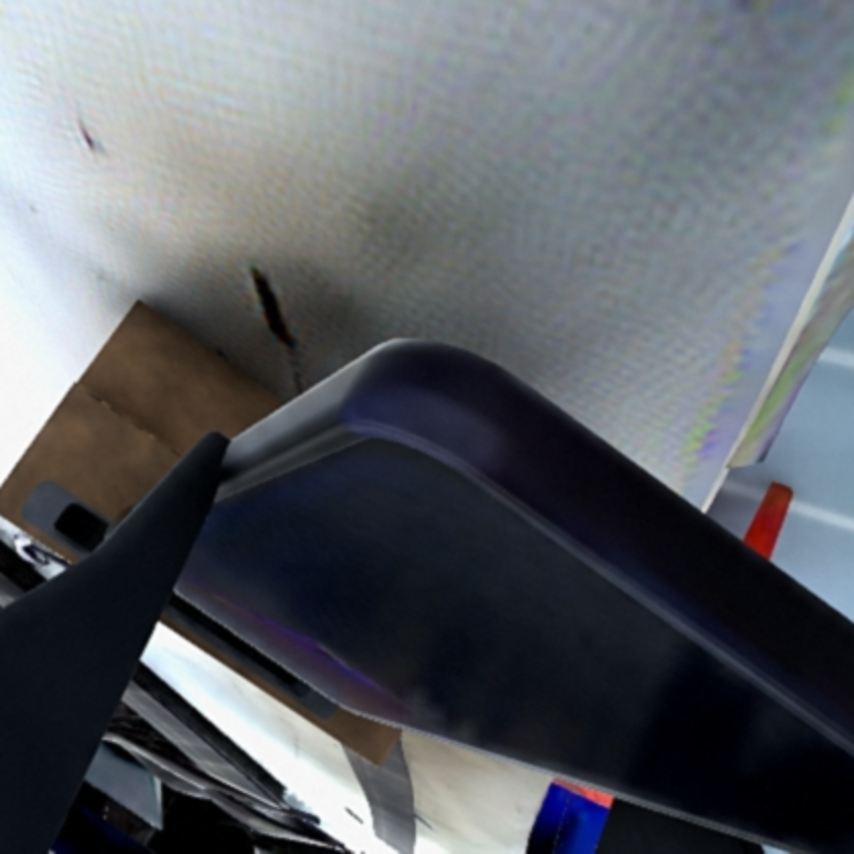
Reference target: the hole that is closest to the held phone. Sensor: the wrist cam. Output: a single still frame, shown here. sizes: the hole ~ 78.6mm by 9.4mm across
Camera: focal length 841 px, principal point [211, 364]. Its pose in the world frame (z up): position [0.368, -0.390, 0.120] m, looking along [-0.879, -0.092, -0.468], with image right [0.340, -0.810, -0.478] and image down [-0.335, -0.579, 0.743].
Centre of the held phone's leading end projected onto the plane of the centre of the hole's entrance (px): [231, 610]
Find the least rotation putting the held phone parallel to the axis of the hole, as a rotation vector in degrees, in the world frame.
[1, -13, -2]
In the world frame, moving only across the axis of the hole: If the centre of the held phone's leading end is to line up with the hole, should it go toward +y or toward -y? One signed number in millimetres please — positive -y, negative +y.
-10.4
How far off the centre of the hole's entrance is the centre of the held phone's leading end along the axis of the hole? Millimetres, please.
Unclear when looking along the axis: about 0 to 19 mm. A side view would help.
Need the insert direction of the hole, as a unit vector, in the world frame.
[-0.94, 0.00, -0.34]
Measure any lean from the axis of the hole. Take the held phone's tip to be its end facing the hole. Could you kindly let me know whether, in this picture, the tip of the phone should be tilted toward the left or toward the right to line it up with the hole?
The tip should be tilted toward the right.
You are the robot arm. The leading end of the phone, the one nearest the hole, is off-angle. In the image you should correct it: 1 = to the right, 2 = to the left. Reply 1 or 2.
1
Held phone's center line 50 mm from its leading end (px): [302, 617]
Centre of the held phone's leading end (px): [233, 612]
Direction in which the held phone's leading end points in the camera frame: [-0.25, 0.26, 0.93]
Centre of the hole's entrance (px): [189, 601]
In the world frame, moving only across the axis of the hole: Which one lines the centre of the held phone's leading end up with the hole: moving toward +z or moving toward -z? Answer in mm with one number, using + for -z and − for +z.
-3.8
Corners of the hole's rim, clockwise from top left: [71, 498], [322, 668], [302, 700], [49, 530]
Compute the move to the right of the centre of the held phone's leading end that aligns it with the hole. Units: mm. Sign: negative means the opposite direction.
-10.9
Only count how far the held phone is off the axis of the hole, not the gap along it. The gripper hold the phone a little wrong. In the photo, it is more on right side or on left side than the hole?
Right side
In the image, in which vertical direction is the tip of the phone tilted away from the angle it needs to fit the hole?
Down
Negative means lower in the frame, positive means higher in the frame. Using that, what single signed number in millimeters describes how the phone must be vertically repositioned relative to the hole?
+2.6 mm
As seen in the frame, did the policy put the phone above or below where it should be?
Below
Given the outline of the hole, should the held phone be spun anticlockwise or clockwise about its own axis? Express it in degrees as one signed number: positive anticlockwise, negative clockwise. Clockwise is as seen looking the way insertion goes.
1
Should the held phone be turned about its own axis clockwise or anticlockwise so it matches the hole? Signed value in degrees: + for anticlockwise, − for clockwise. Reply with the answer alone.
1
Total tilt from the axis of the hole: 13°
